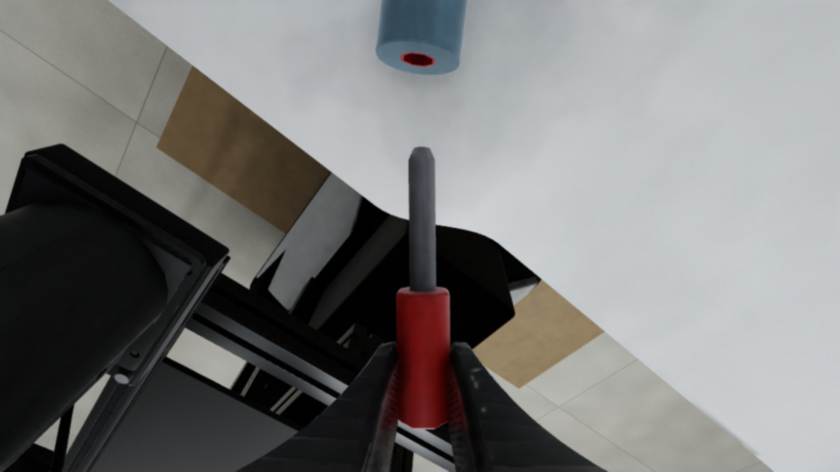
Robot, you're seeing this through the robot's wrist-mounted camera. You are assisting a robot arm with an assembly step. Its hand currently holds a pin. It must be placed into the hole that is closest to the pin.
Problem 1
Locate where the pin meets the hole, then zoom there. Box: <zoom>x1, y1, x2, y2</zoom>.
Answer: <zoom>330, 30, 560, 260</zoom>
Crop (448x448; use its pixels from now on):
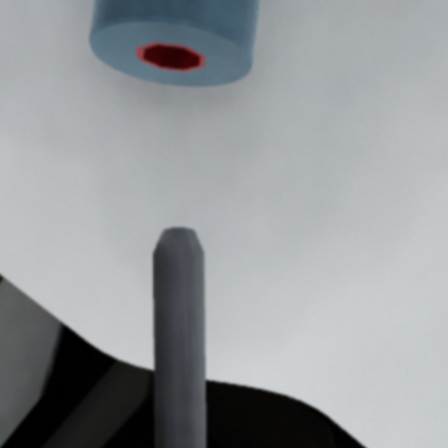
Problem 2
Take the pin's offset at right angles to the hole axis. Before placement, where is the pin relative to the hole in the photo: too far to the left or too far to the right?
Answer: It's too far to the right.
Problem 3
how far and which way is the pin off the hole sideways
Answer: 4.3 mm right
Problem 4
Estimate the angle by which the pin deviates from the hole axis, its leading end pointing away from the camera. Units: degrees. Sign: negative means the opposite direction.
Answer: 5
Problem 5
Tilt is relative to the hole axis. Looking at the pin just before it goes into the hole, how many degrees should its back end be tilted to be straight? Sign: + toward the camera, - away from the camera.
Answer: -5°
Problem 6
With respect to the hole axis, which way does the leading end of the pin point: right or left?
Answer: Left
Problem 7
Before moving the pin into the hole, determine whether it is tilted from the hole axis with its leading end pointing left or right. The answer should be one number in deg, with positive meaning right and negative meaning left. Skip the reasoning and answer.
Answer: -7
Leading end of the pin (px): (178,230)
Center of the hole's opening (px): (171,57)
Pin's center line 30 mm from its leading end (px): (180,422)
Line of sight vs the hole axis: 70°
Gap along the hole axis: 25.4 mm
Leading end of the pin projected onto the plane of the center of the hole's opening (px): (198,61)
